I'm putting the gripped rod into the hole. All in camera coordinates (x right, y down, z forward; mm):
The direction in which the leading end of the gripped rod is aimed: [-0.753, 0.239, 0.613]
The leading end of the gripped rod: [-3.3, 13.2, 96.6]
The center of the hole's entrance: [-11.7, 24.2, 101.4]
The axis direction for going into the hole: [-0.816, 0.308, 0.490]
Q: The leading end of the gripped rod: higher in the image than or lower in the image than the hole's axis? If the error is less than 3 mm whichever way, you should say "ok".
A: Higher
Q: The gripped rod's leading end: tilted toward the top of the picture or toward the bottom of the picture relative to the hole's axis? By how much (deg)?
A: 3.9° up
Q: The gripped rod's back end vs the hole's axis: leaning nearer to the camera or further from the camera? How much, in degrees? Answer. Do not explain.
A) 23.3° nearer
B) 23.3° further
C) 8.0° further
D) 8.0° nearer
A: D
